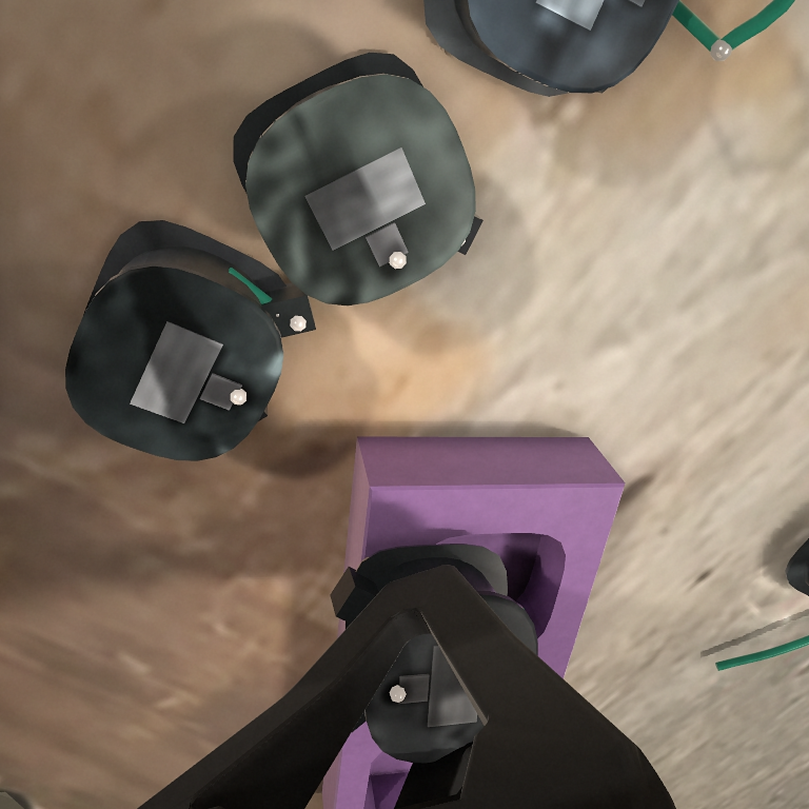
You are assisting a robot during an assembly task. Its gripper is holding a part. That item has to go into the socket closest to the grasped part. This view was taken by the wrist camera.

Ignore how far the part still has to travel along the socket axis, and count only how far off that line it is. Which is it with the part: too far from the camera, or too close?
Too close to the camera, 8 mm.
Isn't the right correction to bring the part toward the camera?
No
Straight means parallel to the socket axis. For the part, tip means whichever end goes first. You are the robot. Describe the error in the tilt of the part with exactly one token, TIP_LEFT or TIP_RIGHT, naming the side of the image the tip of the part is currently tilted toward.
TIP_LEFT
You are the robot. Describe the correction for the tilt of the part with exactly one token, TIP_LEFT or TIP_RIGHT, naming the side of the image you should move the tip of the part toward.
TIP_RIGHT
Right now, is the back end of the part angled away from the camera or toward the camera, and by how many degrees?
Toward the camera, 14 degrees
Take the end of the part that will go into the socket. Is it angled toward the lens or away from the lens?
Away from the lens
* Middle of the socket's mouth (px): (477,599)
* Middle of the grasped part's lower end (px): (417,623)
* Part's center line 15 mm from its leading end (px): (436,664)
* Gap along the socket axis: 8 mm
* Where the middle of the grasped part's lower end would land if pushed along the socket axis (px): (410,596)
